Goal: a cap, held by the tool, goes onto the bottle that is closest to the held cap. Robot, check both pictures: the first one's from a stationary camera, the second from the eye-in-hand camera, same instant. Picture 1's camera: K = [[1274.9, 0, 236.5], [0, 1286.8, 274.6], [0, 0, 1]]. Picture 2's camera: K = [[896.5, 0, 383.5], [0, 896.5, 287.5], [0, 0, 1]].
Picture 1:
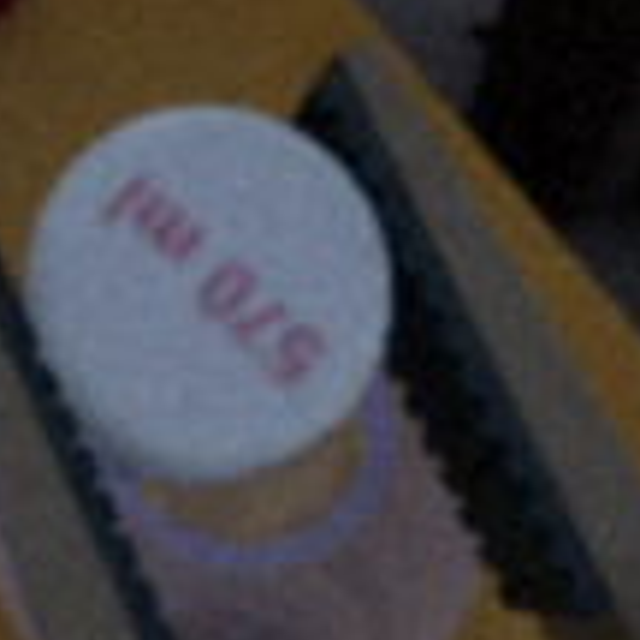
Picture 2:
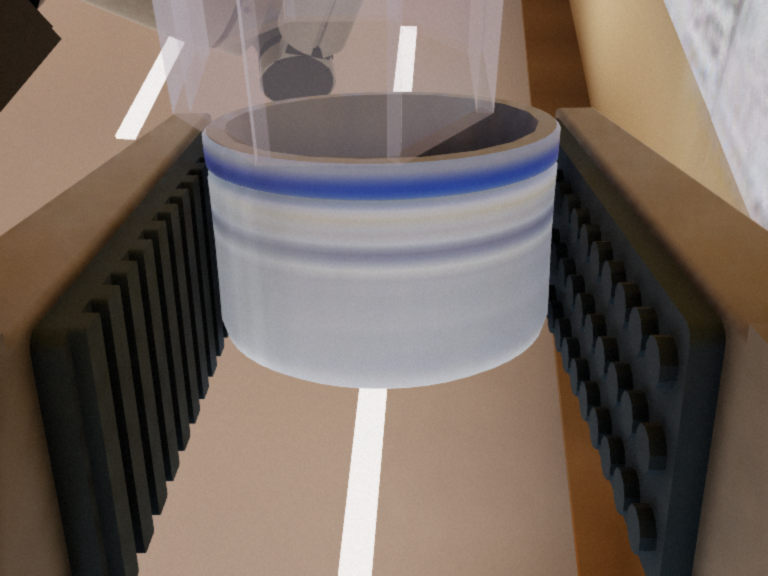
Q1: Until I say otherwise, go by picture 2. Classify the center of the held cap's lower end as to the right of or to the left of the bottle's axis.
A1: right

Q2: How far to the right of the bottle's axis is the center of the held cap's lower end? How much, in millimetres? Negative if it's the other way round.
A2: 3.8

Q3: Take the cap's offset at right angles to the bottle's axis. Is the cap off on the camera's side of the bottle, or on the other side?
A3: the other side

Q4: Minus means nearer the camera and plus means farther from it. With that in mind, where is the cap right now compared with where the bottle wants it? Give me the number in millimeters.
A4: +4.6 mm

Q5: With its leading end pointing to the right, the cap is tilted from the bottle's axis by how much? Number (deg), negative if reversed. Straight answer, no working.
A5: 0

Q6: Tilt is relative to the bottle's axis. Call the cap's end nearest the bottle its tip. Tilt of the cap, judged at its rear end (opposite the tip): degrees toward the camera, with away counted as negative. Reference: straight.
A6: 19°

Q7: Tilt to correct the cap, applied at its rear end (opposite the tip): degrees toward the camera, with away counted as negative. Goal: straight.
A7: -19°
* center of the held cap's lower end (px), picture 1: (187, 318)
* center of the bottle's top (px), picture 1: (238, 369)
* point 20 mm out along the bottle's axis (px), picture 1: (242, 278)
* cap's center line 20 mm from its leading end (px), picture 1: (214, 281)
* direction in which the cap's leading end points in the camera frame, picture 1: [-0.16, 0.20, 0.97]
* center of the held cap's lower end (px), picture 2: (381, 121)
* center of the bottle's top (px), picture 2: (337, 81)
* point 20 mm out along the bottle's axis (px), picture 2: (345, 259)
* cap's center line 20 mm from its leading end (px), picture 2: (384, 313)
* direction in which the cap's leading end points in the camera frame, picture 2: [-0.02, -0.93, -0.37]
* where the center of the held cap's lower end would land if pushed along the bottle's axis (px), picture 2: (380, 55)
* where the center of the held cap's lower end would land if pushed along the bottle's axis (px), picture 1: (187, 347)

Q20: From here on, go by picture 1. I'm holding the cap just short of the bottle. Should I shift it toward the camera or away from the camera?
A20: I should shift it toward the camera.
